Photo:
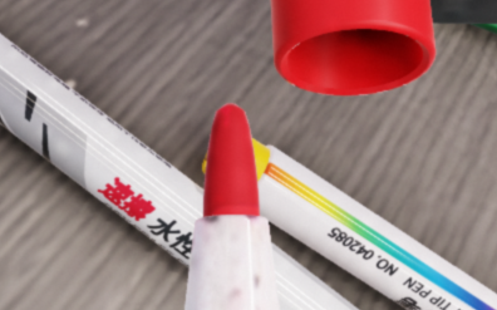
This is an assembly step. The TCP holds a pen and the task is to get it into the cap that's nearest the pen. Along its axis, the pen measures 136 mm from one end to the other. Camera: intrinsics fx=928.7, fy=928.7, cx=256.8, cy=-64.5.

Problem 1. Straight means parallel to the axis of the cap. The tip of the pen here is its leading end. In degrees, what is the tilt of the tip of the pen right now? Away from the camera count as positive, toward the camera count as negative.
-11°

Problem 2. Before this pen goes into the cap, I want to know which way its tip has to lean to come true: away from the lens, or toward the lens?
Away from the lens

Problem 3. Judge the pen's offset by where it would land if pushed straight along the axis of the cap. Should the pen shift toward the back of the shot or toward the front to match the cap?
Toward the back

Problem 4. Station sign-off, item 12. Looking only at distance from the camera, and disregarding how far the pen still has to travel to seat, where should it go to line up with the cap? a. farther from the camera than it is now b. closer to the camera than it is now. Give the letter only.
a

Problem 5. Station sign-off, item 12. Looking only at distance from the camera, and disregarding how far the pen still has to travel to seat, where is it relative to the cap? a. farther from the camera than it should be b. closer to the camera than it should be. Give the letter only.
b

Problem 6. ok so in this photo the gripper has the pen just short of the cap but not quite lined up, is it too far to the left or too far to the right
too far to the left

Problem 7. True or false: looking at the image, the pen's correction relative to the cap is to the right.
True

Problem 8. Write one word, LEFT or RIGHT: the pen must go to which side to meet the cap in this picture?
RIGHT
